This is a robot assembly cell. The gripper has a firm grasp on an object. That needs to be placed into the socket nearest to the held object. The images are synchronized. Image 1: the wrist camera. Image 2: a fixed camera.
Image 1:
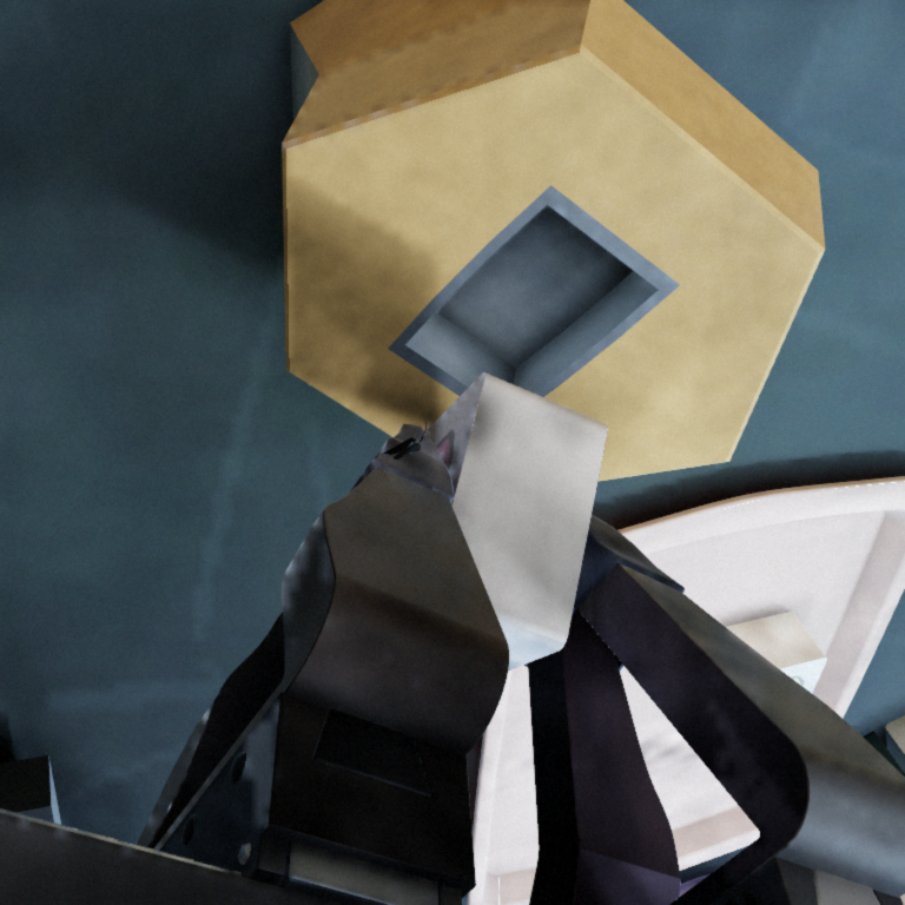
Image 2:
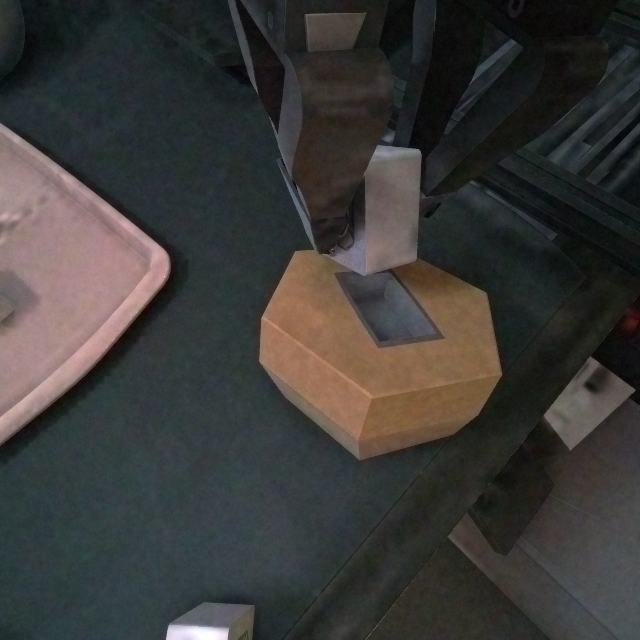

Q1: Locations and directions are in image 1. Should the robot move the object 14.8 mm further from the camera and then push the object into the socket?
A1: No. That move goes the wrong way. Swing the object's rear end 15.9° nearer to the camera, pivoting on its leading end. Turn it 10.3° clockwise, as seen from its rear end. Move the object 14.8 mm nearer to the camera. Then push it straight in.
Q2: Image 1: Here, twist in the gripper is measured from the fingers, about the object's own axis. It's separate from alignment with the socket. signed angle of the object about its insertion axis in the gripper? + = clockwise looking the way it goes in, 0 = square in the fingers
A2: -6.9°
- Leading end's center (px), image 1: (499, 437)
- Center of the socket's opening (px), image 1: (525, 318)
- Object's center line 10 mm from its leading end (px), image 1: (486, 491)
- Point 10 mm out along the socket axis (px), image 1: (516, 359)
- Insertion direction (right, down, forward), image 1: [0.18, -0.72, 0.67]
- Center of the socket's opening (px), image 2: (385, 303)
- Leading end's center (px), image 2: (361, 255)
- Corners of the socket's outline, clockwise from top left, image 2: (338, 276), (391, 272), (438, 333), (378, 341)
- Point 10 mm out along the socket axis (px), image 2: (391, 281)
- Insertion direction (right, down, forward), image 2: [-0.13, 0.76, 0.64]
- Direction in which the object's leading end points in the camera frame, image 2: [0.06, 0.88, 0.47]
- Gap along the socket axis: 13.4 mm
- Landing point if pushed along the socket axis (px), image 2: (354, 284)
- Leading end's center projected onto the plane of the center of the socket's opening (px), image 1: (511, 383)
